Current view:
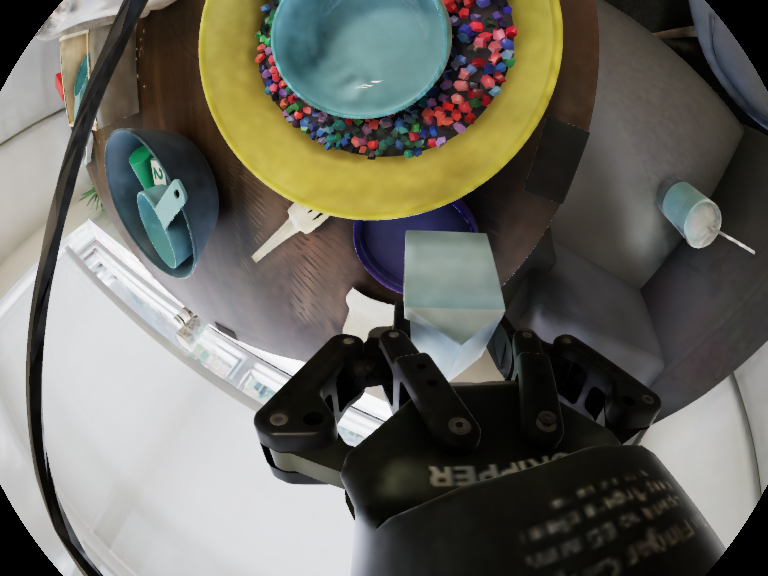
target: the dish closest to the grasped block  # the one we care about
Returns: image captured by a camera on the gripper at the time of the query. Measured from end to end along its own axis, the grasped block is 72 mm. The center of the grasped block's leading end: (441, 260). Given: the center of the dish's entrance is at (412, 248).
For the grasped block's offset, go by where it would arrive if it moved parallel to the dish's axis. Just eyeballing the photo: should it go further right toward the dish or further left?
It should go further left.

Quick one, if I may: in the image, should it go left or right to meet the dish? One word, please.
left

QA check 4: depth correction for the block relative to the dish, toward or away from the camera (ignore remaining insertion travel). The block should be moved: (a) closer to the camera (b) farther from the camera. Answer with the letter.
b

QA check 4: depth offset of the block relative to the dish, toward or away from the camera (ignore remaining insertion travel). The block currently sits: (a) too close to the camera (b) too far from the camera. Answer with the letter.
a

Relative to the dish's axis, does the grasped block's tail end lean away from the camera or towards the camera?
away

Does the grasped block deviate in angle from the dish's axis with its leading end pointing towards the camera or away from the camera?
towards
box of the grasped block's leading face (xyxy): [403, 228, 486, 287]
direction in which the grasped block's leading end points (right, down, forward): [0.07, -0.78, 0.62]
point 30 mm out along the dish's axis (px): (398, 273)
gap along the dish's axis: 14.2 mm
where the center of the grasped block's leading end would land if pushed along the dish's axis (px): (446, 248)
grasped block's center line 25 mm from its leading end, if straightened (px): (433, 285)
